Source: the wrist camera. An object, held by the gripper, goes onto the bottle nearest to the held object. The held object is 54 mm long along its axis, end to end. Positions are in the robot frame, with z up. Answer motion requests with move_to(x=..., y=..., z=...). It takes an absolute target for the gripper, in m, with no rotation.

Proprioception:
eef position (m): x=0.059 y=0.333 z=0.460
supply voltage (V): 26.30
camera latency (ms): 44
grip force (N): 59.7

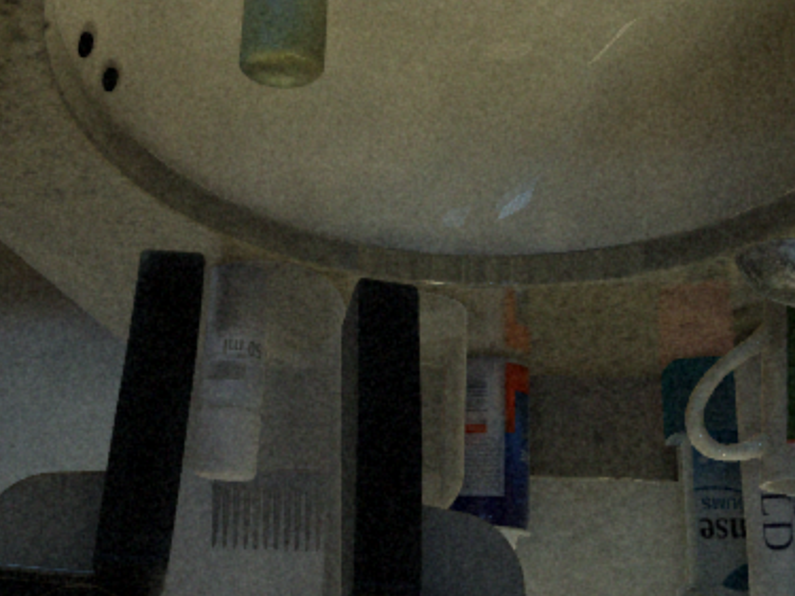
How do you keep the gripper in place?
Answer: move_to(x=0.059, y=0.333, z=0.460)
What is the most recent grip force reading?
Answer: 59.7 N
